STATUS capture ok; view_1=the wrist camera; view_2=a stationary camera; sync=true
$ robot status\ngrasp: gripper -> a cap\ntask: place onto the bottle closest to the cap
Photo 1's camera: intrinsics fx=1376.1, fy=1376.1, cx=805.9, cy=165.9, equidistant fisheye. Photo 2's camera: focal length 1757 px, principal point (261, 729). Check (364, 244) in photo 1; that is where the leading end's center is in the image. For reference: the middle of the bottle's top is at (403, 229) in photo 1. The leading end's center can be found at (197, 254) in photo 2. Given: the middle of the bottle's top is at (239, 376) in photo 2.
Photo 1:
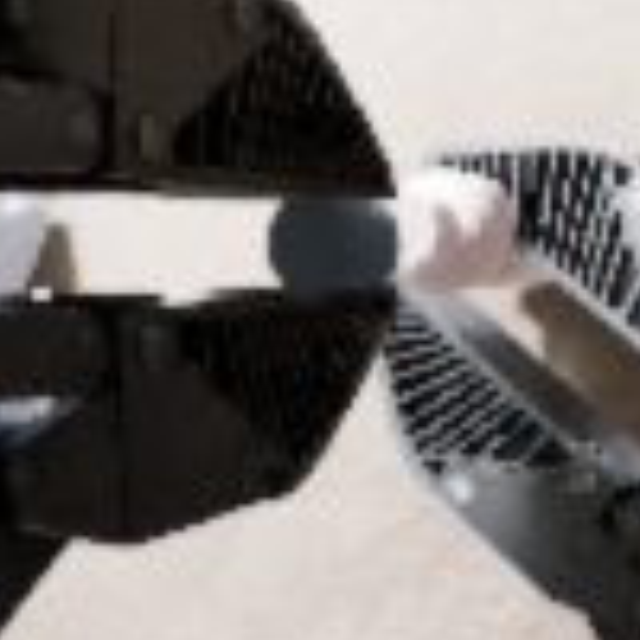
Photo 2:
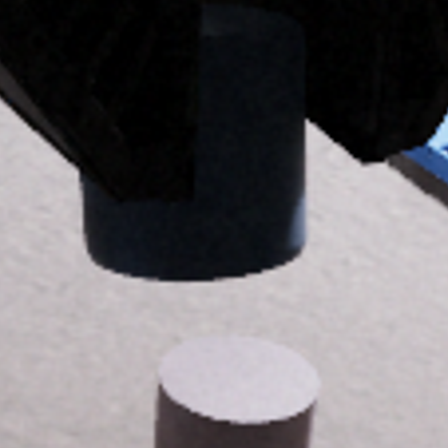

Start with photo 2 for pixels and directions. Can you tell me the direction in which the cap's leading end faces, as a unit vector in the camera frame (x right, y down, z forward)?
[0.03, 0.86, 0.50]

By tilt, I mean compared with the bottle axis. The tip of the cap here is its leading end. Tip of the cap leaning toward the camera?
Yes

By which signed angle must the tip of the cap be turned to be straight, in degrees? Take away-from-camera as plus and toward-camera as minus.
+13°

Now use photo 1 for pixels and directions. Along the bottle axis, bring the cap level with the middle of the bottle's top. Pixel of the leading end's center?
(385, 244)

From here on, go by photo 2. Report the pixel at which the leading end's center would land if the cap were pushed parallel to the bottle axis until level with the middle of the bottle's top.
(189, 360)

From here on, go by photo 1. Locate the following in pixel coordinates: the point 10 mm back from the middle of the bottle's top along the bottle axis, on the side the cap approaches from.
(378, 229)

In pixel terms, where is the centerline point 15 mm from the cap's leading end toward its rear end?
(301, 244)

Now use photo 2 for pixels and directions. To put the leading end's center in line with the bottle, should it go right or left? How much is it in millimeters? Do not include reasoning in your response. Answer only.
Right, 3.6 mm

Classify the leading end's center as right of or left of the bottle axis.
Left

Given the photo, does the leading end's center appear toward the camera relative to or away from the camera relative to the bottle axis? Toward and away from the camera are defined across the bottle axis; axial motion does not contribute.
Away

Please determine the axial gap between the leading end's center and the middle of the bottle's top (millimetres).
8.3 mm

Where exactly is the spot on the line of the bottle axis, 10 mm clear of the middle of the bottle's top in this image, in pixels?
(251, 247)

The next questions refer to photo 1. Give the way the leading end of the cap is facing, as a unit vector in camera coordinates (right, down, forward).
[0.33, 0.05, 0.94]

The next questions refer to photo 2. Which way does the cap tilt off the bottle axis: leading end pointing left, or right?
Right
